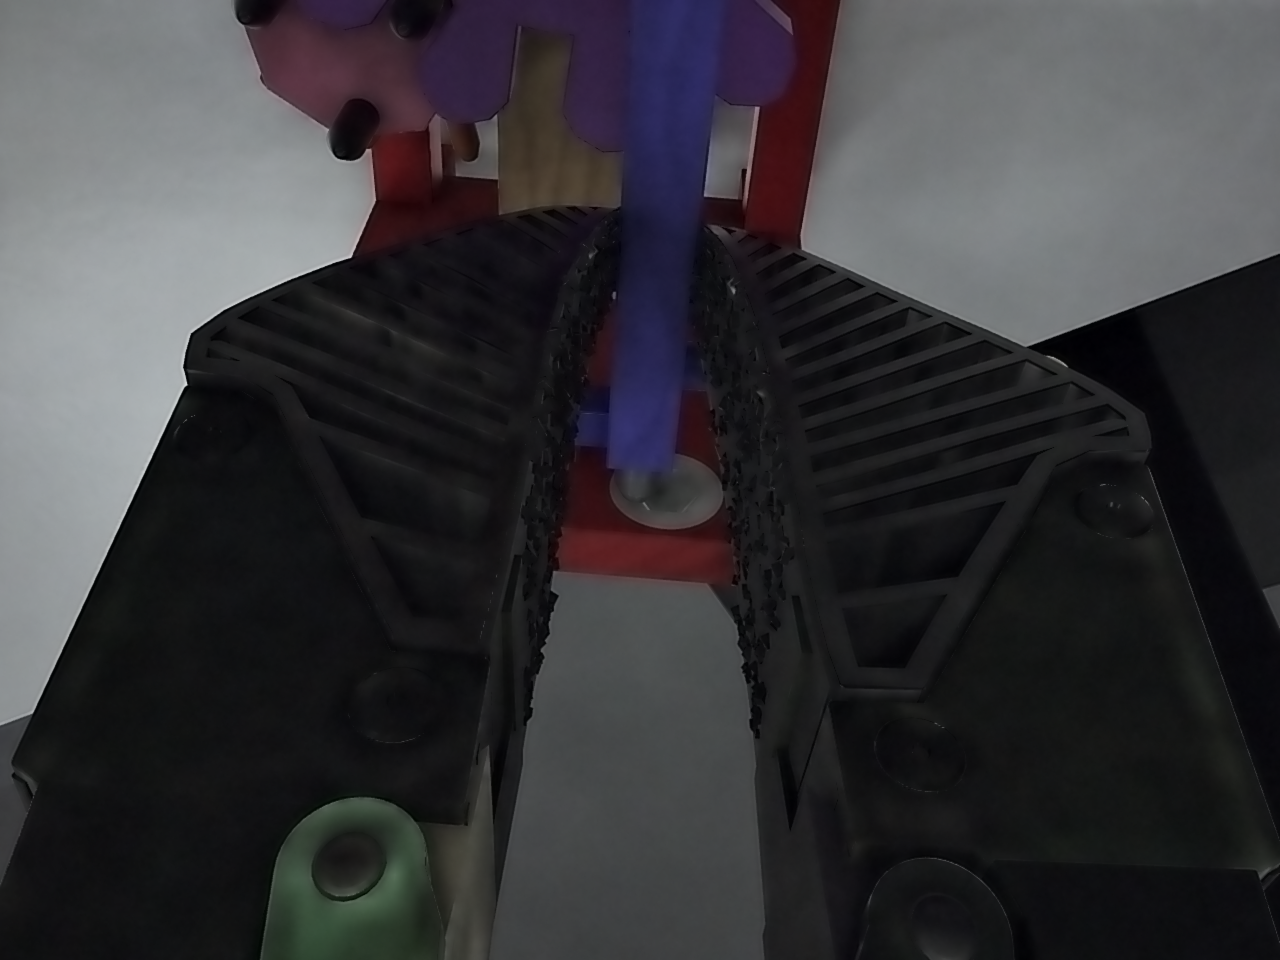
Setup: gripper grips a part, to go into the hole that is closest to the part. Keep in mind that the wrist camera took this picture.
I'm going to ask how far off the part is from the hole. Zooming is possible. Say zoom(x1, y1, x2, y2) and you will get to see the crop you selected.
zoom(440, 290, 760, 610)
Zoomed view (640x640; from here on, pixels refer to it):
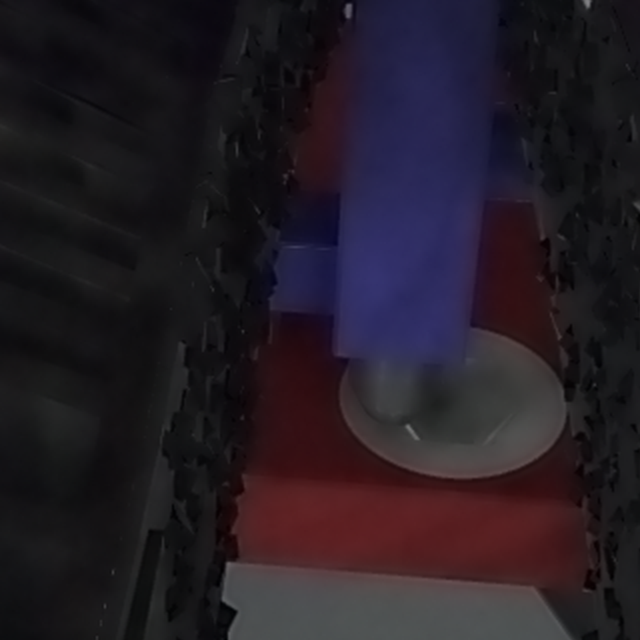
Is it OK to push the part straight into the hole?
Not yet. Tilt the part's back end 5 deg away from the viewer, pivoting on its leading end. Move the part 3.8 mm to the right and 4.4 mm away from the viewer. Then guide it straight in.
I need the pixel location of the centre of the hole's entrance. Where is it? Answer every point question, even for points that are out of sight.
[452, 402]
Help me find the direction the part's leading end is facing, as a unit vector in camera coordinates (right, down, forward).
[-0.06, 0.68, 0.73]
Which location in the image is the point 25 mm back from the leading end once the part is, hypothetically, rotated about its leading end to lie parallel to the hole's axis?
[421, 80]
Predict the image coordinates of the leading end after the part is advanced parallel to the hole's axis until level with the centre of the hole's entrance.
[390, 442]
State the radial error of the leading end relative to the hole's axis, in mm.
5.8 mm
